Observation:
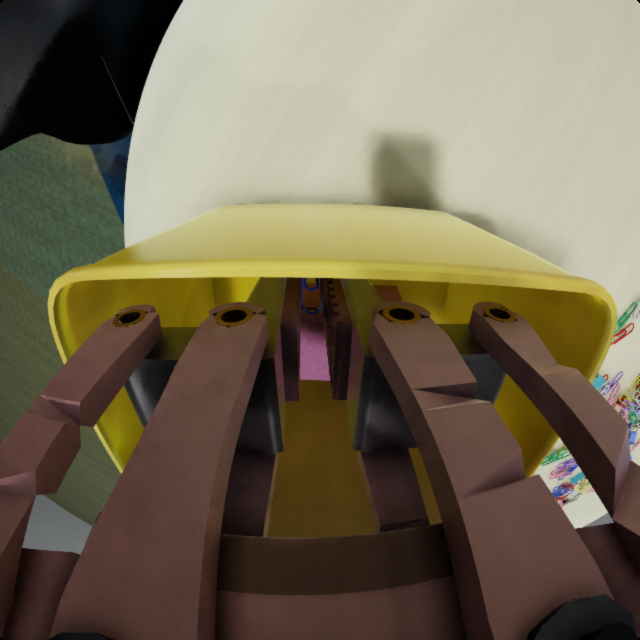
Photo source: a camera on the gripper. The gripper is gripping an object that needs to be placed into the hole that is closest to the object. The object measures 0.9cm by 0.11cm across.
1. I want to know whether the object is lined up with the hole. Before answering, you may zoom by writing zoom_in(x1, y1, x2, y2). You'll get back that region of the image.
zoom_in(250, 260, 350, 360)
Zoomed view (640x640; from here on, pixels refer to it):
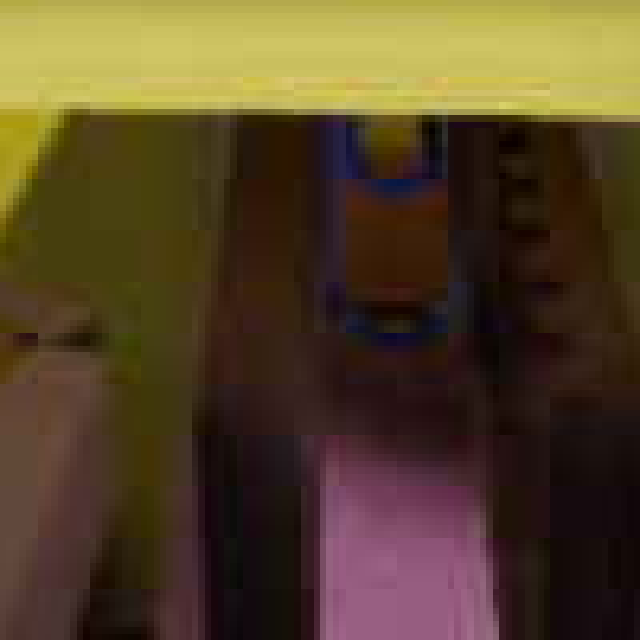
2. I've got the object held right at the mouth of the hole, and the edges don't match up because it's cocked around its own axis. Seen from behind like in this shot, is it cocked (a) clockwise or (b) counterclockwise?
a
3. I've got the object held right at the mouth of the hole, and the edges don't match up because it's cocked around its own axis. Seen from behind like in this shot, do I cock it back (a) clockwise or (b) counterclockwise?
b
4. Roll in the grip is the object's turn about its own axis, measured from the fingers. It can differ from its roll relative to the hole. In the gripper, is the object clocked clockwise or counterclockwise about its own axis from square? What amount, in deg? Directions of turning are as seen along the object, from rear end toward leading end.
Clockwise, 22 degrees
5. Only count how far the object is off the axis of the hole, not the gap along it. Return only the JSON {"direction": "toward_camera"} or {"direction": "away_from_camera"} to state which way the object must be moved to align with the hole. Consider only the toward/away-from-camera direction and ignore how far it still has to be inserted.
{"direction": "away_from_camera"}
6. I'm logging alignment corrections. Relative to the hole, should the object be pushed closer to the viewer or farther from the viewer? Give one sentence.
It should be pushed farther from the viewer.
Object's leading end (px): (391, 346)
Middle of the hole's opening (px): (397, 311)
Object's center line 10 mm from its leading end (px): (391, 190)
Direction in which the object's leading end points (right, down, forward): [-0.01, 0.88, 0.47]
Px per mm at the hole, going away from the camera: 7.0
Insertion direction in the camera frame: [0.00, 0.88, 0.47]
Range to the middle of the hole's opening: 12.5 cm
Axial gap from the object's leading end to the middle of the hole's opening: 1.3 mm
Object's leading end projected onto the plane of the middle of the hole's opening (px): (391, 365)
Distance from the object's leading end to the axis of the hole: 7.3 mm
